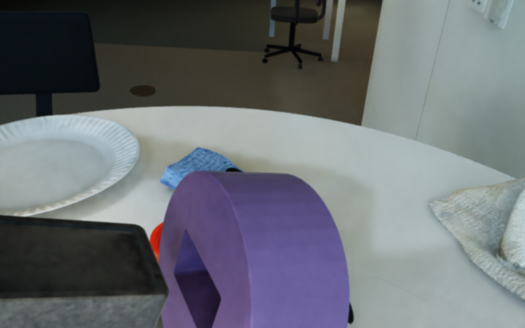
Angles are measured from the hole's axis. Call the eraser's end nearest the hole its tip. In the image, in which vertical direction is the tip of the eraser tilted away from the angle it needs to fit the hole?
Down
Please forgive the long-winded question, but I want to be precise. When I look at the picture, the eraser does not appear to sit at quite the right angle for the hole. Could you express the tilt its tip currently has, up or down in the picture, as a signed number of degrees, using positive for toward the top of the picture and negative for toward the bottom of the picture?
-5.0°
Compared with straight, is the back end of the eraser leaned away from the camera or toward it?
Toward the camera
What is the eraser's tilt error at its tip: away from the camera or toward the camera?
The tip is off by 5.3° away from the camera.
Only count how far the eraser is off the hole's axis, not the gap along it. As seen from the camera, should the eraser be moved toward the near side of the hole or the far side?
far
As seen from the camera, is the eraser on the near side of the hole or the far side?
near
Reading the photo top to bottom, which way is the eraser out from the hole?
Toward the top
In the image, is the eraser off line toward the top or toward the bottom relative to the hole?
Toward the top
